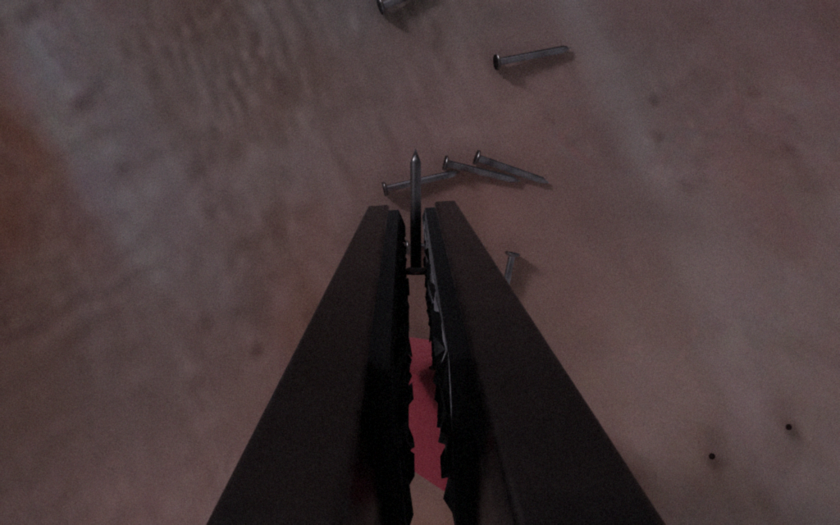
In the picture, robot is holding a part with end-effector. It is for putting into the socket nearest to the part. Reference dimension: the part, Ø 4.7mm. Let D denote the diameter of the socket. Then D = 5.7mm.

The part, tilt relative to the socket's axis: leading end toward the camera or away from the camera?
away

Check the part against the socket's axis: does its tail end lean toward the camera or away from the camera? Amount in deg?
toward, 5°

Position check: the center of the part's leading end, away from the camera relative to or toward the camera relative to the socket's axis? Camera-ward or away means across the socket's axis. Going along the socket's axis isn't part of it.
toward

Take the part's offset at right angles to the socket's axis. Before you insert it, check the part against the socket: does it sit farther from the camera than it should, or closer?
Closer

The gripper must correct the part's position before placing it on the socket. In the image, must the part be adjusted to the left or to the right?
To the right

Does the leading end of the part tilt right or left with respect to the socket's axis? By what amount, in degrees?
left, 8°

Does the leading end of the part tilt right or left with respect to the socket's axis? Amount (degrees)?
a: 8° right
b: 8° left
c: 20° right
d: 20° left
b
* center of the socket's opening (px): [442, 366]
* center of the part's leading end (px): [415, 273]
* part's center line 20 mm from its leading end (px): [415, 170]
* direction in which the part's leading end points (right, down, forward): [0.00, 1.00, 0.09]
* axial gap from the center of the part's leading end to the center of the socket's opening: 20 mm
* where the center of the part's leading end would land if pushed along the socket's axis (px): [429, 371]
